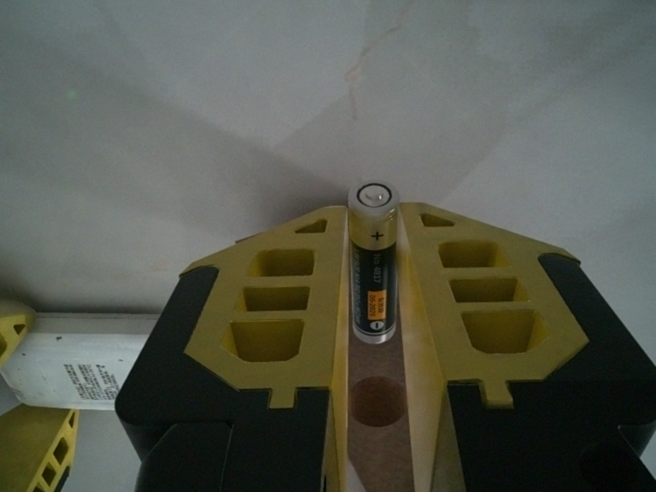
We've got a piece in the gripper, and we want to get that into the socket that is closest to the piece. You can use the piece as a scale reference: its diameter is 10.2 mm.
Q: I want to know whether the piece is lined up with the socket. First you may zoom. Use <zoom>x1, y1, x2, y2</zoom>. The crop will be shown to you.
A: <zoom>240, 170, 520, 450</zoom>
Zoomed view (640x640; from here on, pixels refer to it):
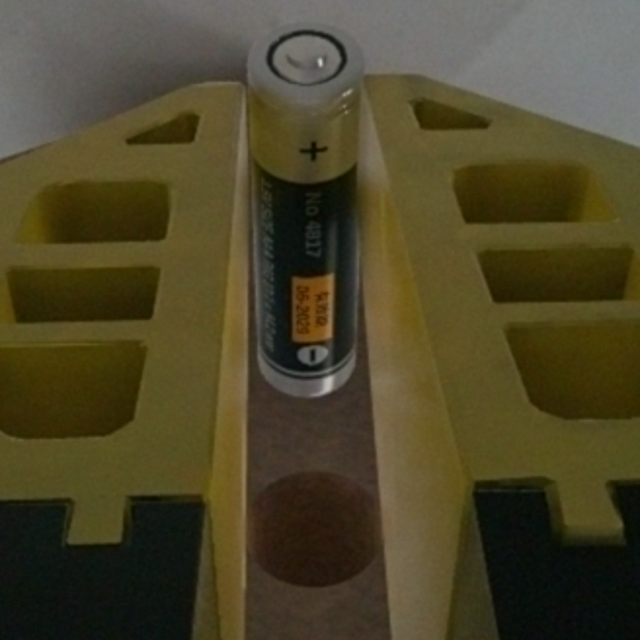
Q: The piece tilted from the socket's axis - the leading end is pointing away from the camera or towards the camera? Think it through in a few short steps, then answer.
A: If it were straight, the piece would be seen about 41° from end-on
It's seen about 36° from end-on
Its rear end leans 41 - 36 = 5° towards the camera, so its leading end points away from the camera
So: Away
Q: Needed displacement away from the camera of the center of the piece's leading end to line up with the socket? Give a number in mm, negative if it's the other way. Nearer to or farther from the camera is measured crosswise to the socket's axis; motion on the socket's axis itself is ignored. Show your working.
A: Leading end at (306, 361), socket at (313, 527)
Gap along the axis ≈ 25.1 mm
Pushed straight in, it lands at (313, 504)
Its miss has a component of 22.8 px away from the camera
Scale that way ≈ 7.21 px/mm
Offset = 22.8 / 7.21 = 3.2 mm
So: -3.2
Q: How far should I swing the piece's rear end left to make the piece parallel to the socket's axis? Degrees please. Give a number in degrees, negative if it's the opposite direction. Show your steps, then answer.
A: Leading end at (306, 361)
30 mm back along its center line: (306, 165)
If it were straight, that would be at (296, 147)
The difference has a component of 9.4 px right
At about 10.86 px/mm, that's 9.4 / 10.86 = 0.9 mm
Its rear end leans asin(0.9 / 30) = 2° that way, so its leading end points left
So: 2
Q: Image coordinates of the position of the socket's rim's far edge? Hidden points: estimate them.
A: (310, 471)
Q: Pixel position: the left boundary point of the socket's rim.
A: (243, 530)
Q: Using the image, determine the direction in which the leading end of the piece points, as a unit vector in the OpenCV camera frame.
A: [0.05, 0.68, 0.73]
